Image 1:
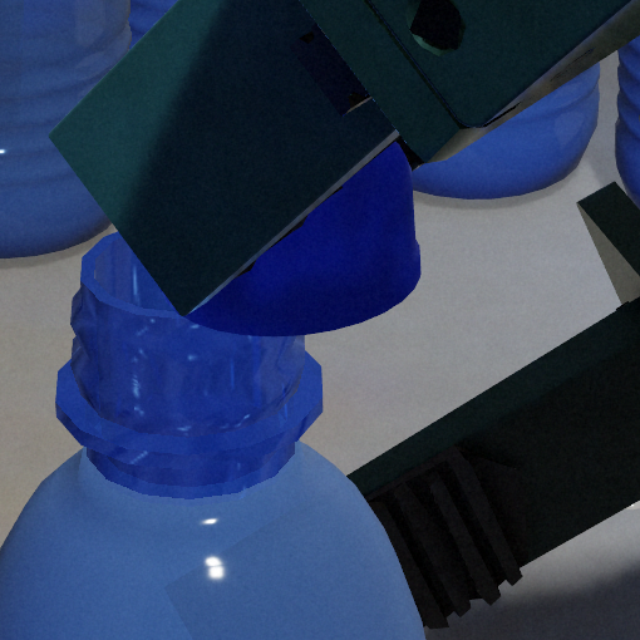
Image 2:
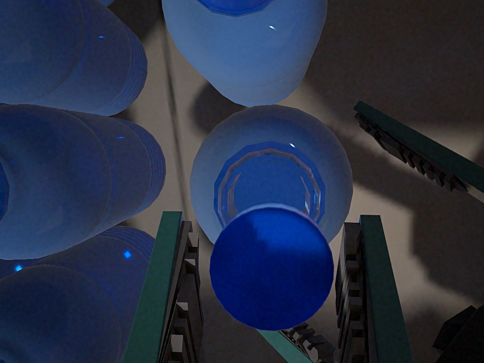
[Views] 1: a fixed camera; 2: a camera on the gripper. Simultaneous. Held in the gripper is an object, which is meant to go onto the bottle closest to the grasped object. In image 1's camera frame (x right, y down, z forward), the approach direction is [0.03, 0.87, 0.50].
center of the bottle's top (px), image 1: (185, 266)
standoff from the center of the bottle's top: 2.8 mm

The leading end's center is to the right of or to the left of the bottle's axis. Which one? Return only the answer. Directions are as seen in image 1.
right

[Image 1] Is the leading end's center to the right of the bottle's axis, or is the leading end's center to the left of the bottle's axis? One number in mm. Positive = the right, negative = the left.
11.9
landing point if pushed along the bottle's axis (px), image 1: (291, 298)

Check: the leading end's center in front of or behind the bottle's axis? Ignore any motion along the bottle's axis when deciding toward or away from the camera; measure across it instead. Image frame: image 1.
in front

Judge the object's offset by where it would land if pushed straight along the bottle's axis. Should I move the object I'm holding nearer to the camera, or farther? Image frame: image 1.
I should move it farther.

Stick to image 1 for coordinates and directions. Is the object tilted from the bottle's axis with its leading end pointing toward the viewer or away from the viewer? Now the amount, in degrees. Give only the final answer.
2° toward

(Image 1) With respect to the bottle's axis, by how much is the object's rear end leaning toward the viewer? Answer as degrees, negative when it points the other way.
-2

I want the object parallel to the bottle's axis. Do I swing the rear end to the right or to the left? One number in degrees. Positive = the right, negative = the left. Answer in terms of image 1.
3

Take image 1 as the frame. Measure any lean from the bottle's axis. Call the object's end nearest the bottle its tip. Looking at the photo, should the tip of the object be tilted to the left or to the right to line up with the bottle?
To the left.
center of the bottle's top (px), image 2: (268, 203)
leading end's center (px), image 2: (271, 262)
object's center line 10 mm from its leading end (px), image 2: (271, 267)
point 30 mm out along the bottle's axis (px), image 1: (177, 26)
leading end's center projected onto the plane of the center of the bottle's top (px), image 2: (272, 259)
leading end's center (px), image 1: (290, 275)
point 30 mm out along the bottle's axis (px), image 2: (266, 217)
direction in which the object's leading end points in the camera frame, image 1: [0.08, 0.88, 0.46]

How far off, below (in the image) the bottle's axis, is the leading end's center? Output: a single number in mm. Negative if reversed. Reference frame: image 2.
14.3

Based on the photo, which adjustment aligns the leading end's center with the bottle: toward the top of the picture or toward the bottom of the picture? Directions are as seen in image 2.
up
